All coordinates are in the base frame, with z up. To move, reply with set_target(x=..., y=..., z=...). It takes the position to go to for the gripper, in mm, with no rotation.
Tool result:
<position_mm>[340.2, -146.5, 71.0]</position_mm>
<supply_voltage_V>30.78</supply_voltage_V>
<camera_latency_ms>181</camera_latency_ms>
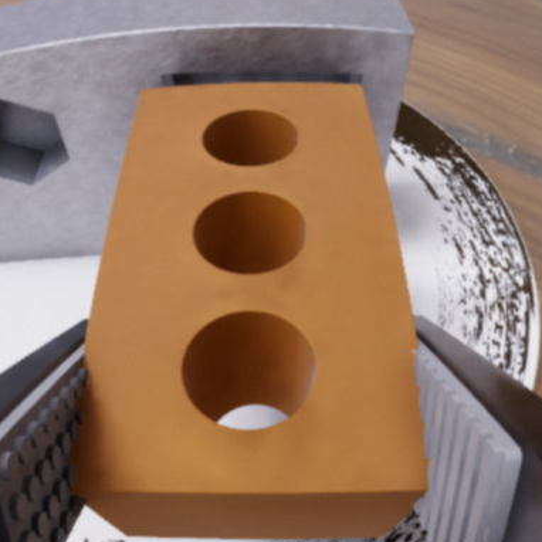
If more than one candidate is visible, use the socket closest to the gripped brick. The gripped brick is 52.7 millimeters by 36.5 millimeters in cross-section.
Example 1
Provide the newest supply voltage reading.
30.78 V
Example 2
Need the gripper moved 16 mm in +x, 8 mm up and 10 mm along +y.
set_target(x=356.2, y=-136.5, z=79.0)
